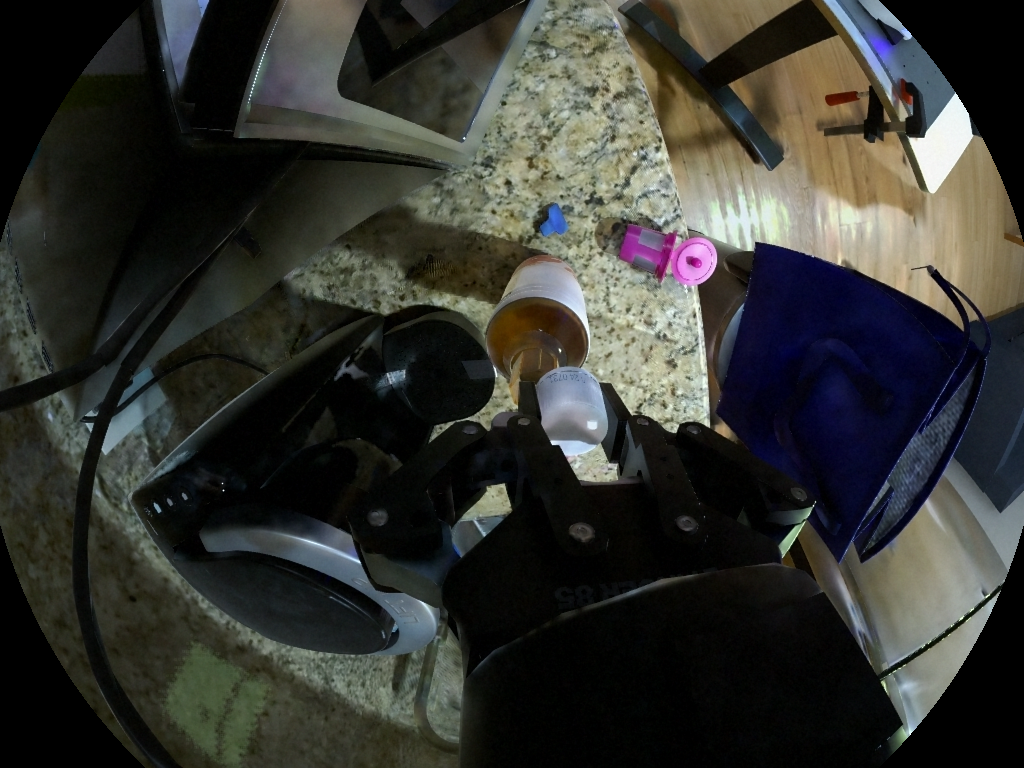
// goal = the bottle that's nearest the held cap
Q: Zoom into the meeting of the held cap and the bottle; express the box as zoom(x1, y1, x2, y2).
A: zoom(450, 300, 650, 500)
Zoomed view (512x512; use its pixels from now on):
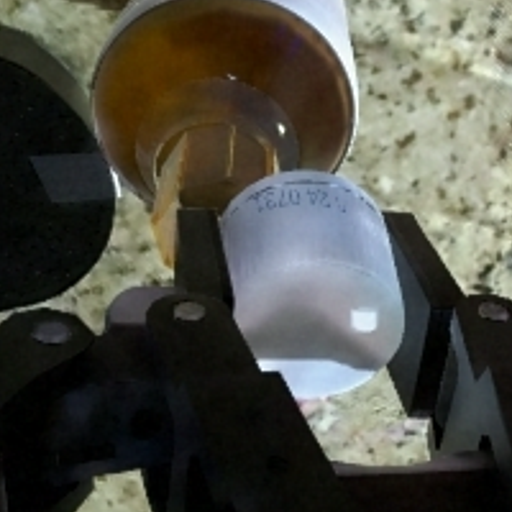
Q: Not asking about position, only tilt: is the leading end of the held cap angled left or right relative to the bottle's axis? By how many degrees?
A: 3 degrees left
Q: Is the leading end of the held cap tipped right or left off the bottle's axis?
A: Left
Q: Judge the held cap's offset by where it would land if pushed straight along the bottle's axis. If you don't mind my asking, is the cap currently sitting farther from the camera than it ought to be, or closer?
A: closer
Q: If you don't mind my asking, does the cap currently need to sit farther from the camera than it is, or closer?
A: farther
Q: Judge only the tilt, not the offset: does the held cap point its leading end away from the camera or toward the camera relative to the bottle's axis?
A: Toward
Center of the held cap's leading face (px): (300, 242)
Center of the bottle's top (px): (217, 233)
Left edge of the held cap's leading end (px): (214, 242)
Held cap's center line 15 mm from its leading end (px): (306, 298)
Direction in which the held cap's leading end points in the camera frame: [0.06, -0.58, 0.81]
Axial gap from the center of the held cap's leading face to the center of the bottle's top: 10.0 mm
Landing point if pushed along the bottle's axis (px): (299, 214)
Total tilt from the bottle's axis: 6 degrees
